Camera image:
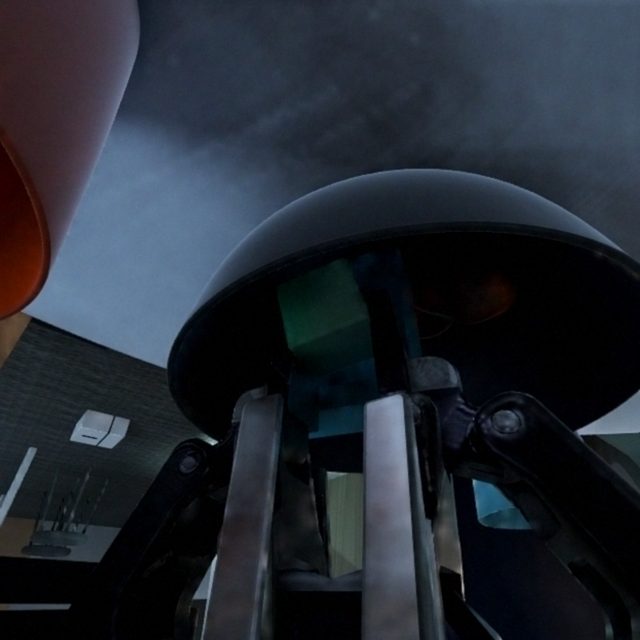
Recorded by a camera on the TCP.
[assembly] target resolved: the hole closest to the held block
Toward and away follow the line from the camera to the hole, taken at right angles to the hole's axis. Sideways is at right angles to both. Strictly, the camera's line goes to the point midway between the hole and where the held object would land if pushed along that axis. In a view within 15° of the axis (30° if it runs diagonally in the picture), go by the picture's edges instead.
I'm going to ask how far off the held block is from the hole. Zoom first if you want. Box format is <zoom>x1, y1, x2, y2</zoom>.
<zoom>270, 270, 430, 430</zoom>
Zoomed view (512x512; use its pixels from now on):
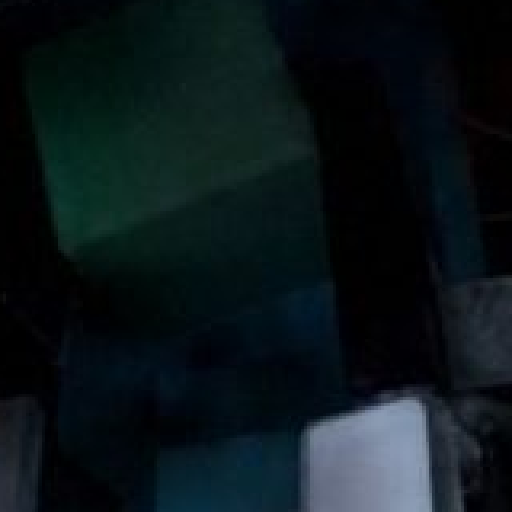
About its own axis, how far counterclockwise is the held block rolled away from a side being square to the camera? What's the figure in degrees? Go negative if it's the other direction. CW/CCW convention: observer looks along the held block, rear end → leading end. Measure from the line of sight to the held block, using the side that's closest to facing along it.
-11
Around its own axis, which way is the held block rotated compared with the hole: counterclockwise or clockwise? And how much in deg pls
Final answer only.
14 deg counterclockwise
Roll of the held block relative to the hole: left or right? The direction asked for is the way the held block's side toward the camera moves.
right
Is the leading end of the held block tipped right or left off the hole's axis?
left
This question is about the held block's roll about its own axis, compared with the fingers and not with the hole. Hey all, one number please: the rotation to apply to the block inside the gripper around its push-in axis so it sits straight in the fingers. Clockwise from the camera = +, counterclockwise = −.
12°
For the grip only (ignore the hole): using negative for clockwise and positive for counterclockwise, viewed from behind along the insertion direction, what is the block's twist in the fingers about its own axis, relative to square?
12°
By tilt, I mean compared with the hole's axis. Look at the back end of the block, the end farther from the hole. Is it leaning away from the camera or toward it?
Toward it
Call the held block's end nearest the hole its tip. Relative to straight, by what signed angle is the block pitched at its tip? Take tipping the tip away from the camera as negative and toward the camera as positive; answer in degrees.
-9°
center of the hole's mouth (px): (245, 248)
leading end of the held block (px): (227, 216)
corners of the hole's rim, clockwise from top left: (140, 176), (358, 119), (375, 336), (127, 384)
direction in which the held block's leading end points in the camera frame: [0.32, 0.50, 0.80]
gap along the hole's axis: 4.5 mm
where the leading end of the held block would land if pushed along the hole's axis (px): (242, 236)
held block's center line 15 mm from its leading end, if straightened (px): (168, 141)
